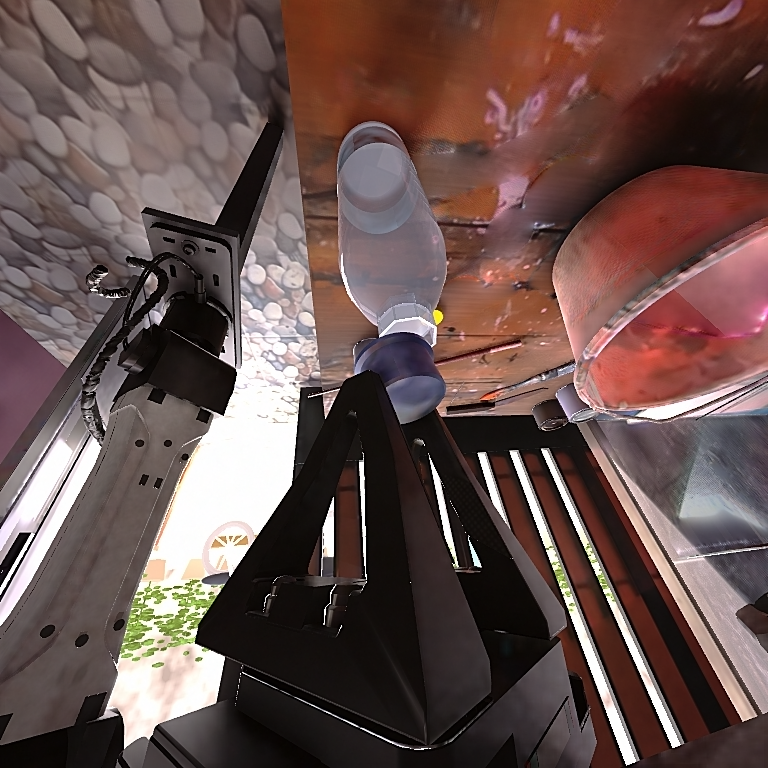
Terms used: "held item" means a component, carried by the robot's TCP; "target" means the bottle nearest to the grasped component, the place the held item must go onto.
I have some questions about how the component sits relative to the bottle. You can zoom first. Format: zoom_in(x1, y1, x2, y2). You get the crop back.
zoom_in(300, 270, 480, 450)
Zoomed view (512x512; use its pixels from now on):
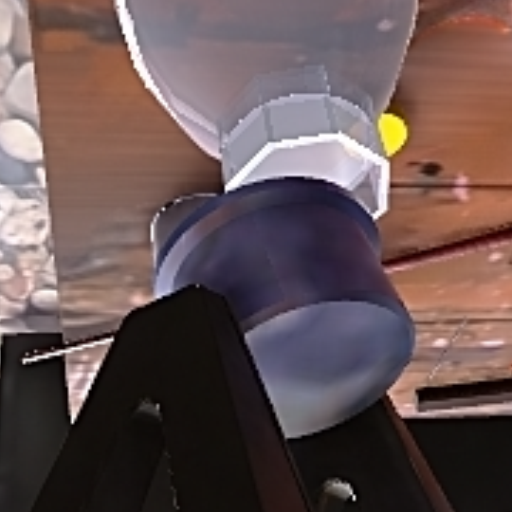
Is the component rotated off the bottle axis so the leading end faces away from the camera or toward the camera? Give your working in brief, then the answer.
If it were straight, the component would be seen about 50° from end-on
It's seen about 48° from end-on
Its back end leans 50 - 48 = 2° toward the camera, so its leading end points away from the camera
Final answer: Away
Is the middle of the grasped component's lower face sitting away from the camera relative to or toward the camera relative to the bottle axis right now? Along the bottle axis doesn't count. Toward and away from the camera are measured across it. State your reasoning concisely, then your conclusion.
Leading end at (266, 267), bottle at (308, 198)
Gap along the axis ≈ 16.9 mm
Pushed straight on, it lands at (253, 185)
Its miss has a component of 23.7 px toward the camera
Scale that way ≈ 4.53 px/mm
Offset = 23.7 / 4.53 = 5.2 mm
Final answer: Toward
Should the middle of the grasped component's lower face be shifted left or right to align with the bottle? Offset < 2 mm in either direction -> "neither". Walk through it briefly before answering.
Leading end at (266, 267), bottle at (308, 198)
Gap along the axis ≈ 16.9 mm
Pushed straight on, it lands at (253, 185)
Its miss has a component of 51.2 px left
Scale that way ≈ 6.38 px/mm
Offset = 51.2 / 6.38 = 8.0 mm
Final answer: Right
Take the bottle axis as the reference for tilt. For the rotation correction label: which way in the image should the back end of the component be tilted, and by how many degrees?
Left, 9°
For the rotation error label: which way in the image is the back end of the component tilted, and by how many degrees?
Right, 9°
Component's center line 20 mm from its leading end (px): (308, 376)
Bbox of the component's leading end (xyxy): [153, 176, 375, 342]
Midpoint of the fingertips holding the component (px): (266, 351)
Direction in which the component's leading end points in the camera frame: [-0.25, -0.74, 0.62]
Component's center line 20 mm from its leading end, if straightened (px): (284, 384)
